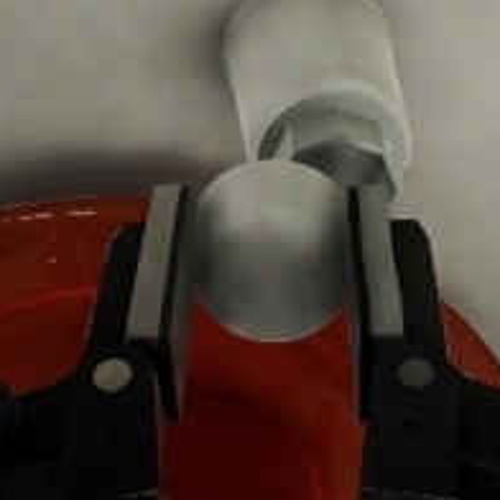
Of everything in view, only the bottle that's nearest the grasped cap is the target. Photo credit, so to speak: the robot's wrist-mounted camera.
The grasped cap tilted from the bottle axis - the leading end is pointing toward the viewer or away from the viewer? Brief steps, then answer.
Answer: Leading end at (274, 233)
10 mm back along its center line: (272, 264)
If it were straight, that would be at (277, 267)
The difference has a component of 2.7 px toward the viewer
At about 4.47 px/mm, that's 2.7 / 4.47 = 0.6 mm
Its rear end leans asin(0.6 / 10) = 3° that way, so its leading end points away from the viewer
=> away
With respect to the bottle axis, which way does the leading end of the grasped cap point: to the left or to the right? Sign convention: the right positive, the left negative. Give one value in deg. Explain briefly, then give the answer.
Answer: Leading end at (274, 233)
10 mm back along its center line: (272, 264)
If it were straight, that would be at (277, 267)
The difference has a component of 4.5 px to the left
At about 5.5 px/mm, that's 4.5 / 5.5 = 0.8 mm
Its rear end leans asin(0.8 / 10) = 5° that way, so its leading end points to the right
=> 5
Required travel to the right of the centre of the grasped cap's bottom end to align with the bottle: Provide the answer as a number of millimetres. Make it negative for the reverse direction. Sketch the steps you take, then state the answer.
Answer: Leading end at (274, 233), bottle at (339, 191)
Gap along the axis ≈ 10.9 mm
Pushed straight on, it lands at (270, 201)
Its miss has a component of 69.6 px to the left
Scale that way ≈ 4.95 px/mm
Offset = 69.6 / 4.95 = 14.1 mm
=> 14.1
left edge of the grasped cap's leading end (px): (191, 243)
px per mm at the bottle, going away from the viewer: 4.2
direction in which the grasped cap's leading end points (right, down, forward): [0.04, -0.35, 0.93]
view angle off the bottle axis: 35 degrees
